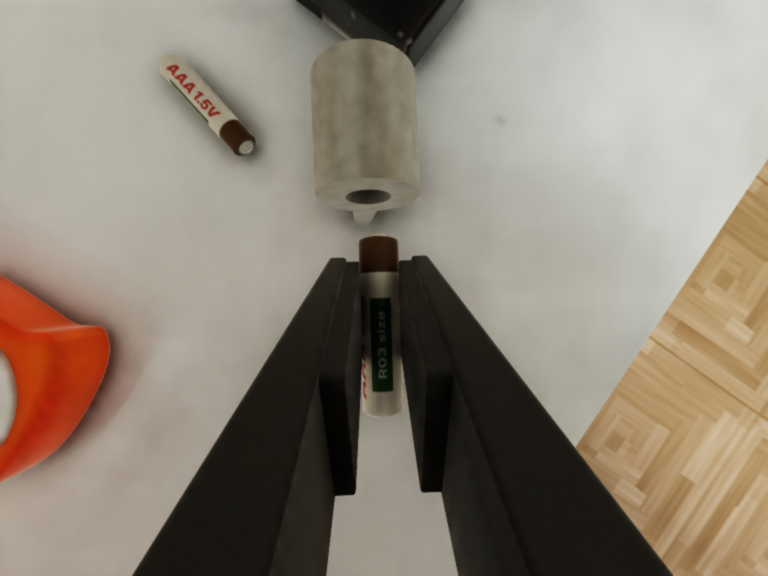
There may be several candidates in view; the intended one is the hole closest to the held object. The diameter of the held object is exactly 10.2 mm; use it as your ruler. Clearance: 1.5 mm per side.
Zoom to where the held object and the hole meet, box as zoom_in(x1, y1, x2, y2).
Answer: zoom_in(250, 130, 550, 430)
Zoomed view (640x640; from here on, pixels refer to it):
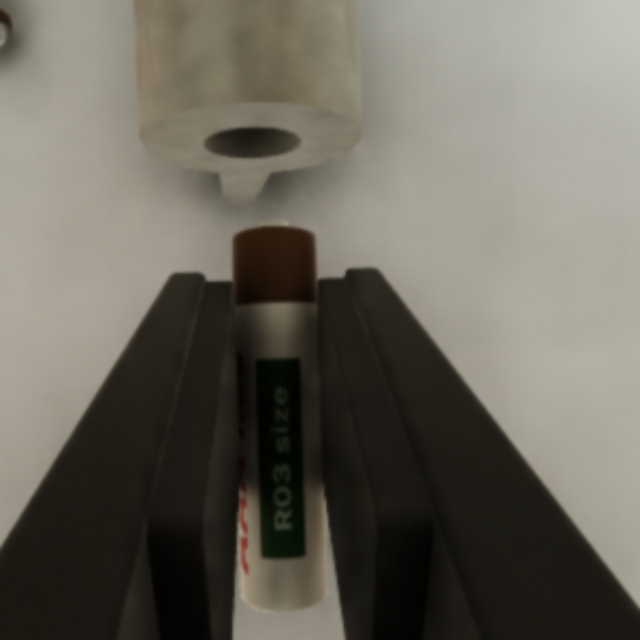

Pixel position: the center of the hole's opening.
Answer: (252, 143)

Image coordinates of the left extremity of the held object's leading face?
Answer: (233, 223)

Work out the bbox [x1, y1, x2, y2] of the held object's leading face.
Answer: [233, 213, 312, 230]

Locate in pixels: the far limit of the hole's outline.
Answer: (253, 158)

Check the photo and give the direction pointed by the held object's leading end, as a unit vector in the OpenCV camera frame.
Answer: [-0.03, -1.00, 0.03]

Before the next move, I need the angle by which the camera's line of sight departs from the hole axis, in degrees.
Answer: 72°

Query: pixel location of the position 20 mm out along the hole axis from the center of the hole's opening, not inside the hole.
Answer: (259, 290)

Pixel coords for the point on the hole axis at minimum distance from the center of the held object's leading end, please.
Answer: (256, 237)

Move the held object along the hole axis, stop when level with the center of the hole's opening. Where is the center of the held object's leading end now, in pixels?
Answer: (268, 116)

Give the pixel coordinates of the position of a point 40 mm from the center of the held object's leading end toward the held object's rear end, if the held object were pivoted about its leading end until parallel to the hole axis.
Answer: (287, 558)

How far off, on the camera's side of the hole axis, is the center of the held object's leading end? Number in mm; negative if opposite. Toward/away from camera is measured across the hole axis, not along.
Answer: 10

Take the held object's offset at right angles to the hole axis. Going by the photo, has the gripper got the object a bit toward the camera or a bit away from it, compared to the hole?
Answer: A bit toward the camera, 10 mm.

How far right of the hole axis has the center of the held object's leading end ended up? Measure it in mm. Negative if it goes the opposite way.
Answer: 2

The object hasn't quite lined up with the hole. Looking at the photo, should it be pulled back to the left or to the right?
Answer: It should be pulled back to the left.
